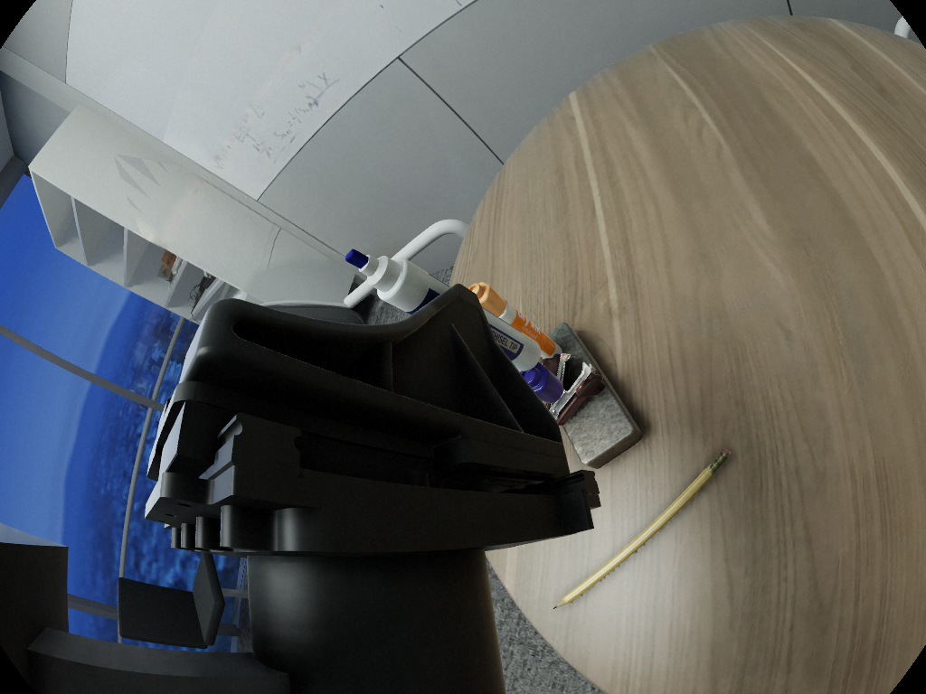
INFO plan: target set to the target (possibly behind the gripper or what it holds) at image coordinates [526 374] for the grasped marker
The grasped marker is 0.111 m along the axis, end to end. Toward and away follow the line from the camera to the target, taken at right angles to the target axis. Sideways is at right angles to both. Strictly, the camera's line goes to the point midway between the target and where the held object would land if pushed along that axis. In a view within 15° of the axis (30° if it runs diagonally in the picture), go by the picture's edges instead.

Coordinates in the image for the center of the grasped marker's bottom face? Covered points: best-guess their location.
[527, 355]
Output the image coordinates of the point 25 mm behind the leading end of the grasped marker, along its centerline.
[499, 339]
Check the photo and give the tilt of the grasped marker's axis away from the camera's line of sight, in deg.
39
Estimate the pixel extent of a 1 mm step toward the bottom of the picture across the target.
1.9
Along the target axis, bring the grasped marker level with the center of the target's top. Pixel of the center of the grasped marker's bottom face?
[530, 357]
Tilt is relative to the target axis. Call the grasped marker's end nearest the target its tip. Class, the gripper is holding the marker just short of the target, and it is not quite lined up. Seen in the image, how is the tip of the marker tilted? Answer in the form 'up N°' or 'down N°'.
up 4°
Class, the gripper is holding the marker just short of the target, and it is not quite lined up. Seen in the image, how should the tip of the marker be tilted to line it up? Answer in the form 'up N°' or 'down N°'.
down 4°
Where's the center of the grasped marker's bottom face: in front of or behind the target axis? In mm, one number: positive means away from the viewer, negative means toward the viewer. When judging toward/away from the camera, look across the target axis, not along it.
+4.4
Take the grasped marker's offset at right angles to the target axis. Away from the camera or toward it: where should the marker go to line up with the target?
Toward it
